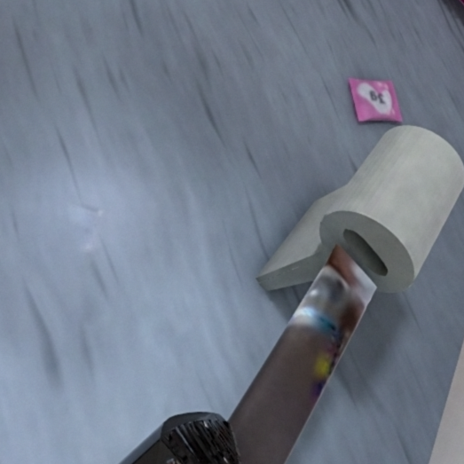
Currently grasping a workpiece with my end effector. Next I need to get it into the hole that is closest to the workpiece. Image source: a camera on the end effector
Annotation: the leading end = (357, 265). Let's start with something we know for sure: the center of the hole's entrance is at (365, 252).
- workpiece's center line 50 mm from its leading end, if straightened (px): (281, 386)
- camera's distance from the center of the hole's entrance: 24.3 cm
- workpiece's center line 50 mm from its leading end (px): (286, 389)
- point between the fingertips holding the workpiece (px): (240, 461)
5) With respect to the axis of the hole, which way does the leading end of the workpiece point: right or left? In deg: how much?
left, 2°
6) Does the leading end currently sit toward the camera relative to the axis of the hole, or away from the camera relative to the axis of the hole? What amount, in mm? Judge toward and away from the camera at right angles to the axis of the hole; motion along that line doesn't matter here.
away, 4.5 mm
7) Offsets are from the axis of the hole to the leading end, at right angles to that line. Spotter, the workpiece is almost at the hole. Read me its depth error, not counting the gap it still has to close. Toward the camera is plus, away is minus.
-4.5 mm
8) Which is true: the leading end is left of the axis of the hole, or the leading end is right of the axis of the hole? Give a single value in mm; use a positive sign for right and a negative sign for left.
0.0
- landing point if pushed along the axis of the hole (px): (361, 258)
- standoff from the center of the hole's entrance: 3.2 mm
